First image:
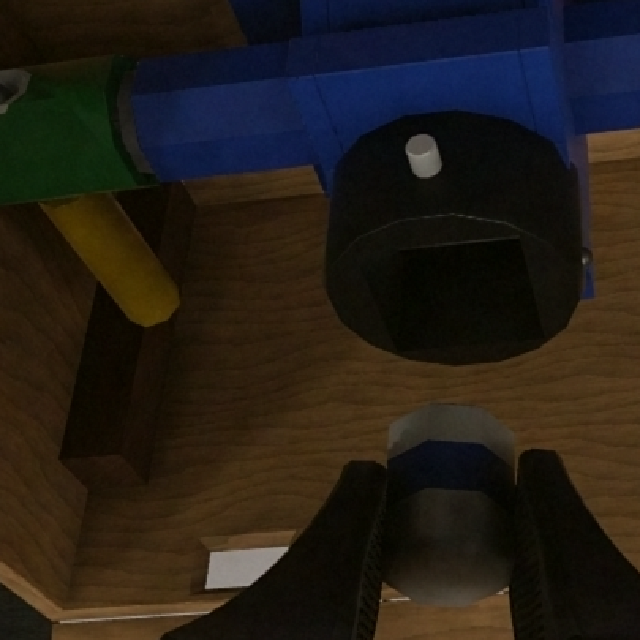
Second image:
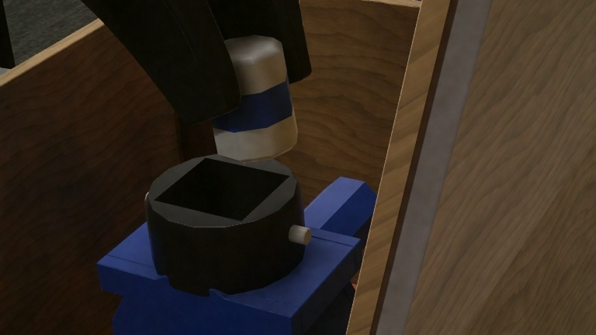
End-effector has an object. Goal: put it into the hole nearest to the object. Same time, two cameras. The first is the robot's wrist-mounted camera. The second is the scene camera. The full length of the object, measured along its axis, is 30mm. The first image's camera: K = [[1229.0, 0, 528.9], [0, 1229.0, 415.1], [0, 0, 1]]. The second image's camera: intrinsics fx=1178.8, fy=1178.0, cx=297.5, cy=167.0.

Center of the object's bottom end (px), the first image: [450, 435]
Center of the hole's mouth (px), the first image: [453, 297]
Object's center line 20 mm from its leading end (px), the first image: [447, 527]
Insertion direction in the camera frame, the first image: [-0.01, -0.86, 0.52]
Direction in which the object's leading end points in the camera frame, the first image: [-0.02, -0.77, 0.64]
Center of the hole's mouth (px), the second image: [222, 188]
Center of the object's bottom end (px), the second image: [259, 148]
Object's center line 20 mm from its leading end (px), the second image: [246, 81]
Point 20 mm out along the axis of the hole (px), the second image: [216, 127]
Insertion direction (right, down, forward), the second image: [0.06, 0.87, 0.48]
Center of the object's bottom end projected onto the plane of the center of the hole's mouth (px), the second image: [264, 205]
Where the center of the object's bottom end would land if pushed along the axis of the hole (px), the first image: [452, 351]
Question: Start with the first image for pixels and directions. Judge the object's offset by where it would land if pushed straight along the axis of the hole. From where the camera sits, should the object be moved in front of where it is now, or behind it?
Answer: in front
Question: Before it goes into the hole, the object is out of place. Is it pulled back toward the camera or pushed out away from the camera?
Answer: Pushed out
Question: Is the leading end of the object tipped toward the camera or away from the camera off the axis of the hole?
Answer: Away
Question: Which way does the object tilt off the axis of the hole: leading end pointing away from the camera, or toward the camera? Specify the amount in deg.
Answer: Away, 8.4°
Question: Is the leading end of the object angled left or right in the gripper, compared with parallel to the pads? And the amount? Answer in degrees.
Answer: 0.0°
